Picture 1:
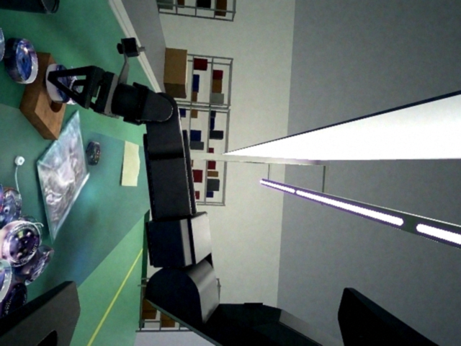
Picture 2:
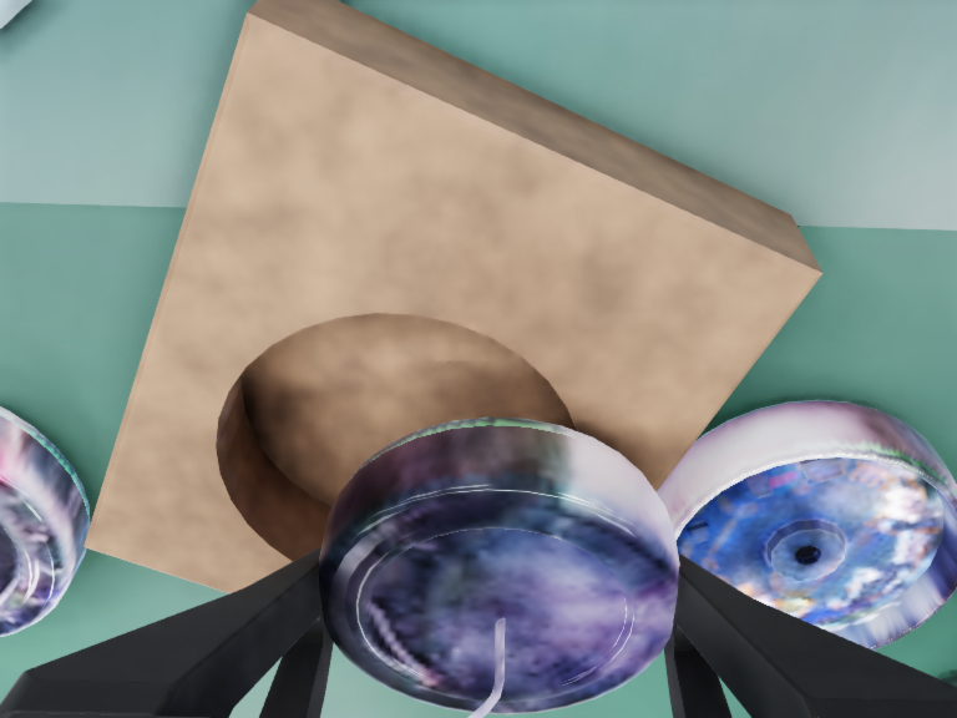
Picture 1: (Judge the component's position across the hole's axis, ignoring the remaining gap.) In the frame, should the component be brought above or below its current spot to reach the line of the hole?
Below
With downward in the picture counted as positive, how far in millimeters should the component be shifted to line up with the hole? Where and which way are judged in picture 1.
+15.7 mm
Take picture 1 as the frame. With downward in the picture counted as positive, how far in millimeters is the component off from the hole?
-15.7 mm
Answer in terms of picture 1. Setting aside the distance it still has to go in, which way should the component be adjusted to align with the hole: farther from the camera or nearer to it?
Farther
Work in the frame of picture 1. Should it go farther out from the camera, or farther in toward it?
Farther out from the camera, 16.3 mm.
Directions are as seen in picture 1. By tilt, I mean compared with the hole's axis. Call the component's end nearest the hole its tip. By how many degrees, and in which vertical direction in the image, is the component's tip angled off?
3° down
